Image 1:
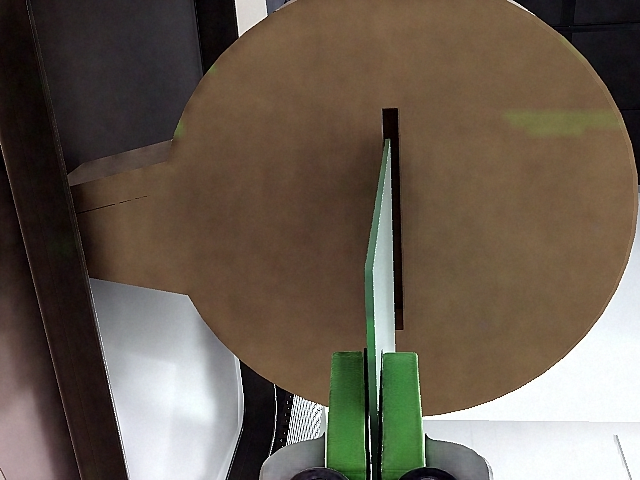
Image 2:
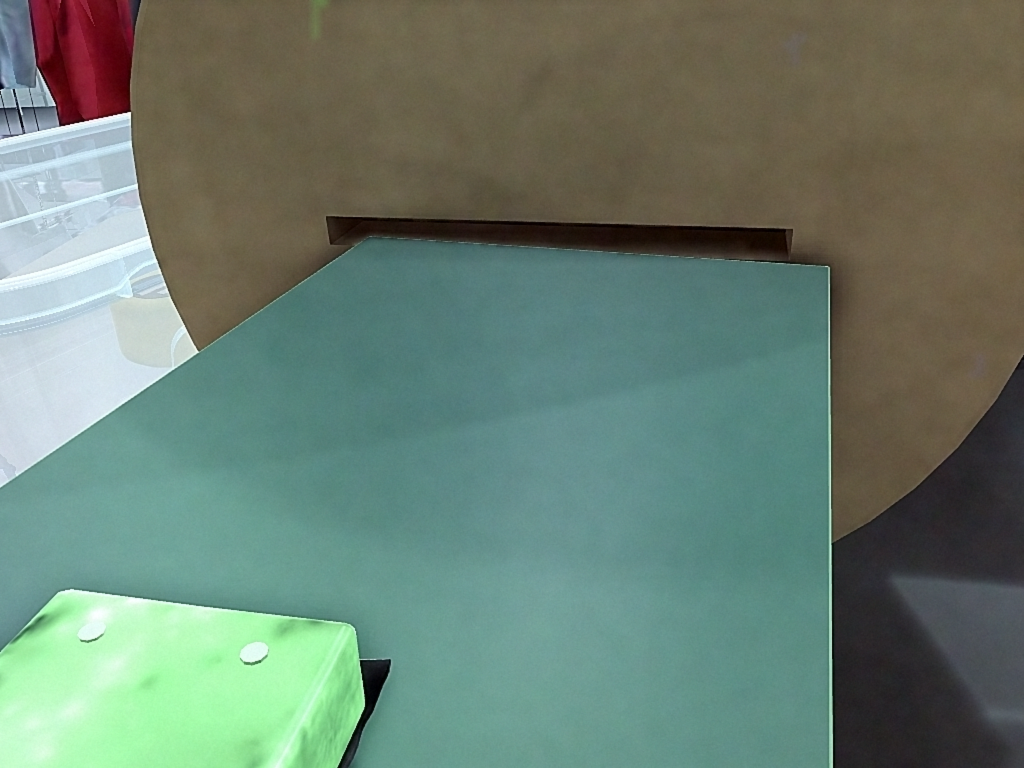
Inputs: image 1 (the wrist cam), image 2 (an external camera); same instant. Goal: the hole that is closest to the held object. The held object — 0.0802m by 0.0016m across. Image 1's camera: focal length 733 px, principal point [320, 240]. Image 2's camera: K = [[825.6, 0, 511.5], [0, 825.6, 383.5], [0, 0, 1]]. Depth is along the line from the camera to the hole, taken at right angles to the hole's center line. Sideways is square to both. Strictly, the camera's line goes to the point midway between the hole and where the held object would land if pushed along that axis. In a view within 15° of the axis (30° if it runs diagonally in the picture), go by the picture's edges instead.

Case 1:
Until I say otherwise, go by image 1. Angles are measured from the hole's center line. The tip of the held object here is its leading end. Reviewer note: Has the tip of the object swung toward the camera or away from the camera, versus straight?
The tip has swung 4° away from the camera.
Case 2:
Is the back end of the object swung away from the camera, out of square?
No
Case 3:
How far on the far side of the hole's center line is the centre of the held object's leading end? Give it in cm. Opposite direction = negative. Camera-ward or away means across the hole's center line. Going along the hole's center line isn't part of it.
+0.7
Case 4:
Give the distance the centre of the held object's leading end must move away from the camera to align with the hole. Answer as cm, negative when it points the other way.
-0.7
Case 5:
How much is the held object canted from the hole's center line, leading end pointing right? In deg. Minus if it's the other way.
+1
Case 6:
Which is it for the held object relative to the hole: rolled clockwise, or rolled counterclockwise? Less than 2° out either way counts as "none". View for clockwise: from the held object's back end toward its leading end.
none
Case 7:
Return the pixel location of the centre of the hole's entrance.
[392, 226]
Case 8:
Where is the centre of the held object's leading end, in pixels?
[390, 252]
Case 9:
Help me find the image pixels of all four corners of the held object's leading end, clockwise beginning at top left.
[385, 139], [390, 138], [395, 354], [391, 354]
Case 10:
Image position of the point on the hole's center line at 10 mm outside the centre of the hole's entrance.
[392, 237]
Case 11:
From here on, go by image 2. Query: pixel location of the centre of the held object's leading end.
[579, 254]
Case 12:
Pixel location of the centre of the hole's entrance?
[544, 237]
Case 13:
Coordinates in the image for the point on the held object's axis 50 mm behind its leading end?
[477, 390]
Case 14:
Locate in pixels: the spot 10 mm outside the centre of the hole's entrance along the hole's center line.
[531, 255]
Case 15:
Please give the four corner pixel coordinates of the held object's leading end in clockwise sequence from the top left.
[369, 236], [828, 266], [827, 275], [370, 244]
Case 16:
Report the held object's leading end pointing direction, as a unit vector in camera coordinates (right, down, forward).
[0.32, -0.46, 0.83]
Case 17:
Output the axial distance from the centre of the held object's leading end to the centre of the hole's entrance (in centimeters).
0.6 cm
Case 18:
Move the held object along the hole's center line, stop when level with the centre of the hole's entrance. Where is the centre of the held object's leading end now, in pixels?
[585, 243]
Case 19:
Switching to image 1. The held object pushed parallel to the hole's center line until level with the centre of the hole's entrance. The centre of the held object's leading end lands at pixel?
[390, 245]
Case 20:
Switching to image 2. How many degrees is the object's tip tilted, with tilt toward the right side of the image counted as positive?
4°
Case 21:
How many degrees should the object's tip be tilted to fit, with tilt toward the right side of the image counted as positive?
-4°
